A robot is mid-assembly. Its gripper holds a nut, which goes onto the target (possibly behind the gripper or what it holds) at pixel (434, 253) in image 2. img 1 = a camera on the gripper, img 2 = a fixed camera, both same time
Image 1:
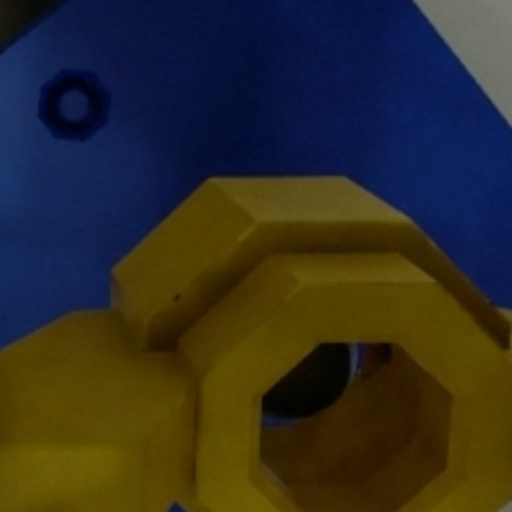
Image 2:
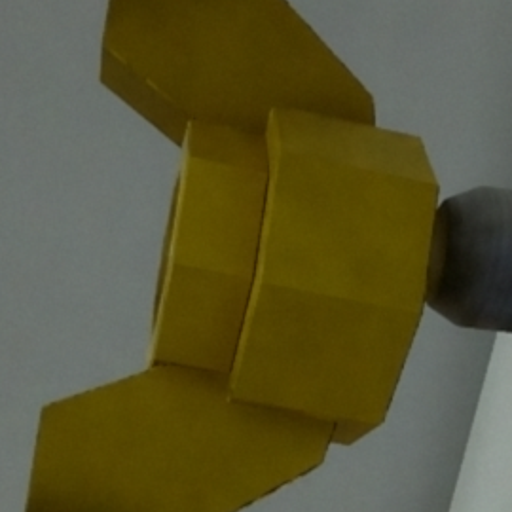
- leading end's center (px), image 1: (267,330)
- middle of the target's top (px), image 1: (295,366)
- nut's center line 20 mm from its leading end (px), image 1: (331,405)
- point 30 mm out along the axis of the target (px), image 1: (391,464)
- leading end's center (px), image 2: (388,298)
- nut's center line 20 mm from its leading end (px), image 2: (224,265)
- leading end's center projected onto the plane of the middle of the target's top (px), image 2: (421,302)
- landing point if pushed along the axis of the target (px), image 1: (257,321)
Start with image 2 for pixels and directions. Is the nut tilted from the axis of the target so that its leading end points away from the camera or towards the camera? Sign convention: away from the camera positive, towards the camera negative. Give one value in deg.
4
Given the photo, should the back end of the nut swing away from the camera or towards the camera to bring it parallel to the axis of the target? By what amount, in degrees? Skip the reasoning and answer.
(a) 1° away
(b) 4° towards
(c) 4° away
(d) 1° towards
c
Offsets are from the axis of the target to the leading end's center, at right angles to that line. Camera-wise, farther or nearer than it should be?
Farther
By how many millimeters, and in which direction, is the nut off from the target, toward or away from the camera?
3.3 mm away from the camera
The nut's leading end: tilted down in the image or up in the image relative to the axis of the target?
down
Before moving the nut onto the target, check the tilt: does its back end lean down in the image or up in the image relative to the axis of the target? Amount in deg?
4° up
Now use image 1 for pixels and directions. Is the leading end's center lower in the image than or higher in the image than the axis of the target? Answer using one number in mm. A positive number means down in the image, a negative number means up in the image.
-5.0
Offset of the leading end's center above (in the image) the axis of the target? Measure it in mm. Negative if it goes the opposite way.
5.0
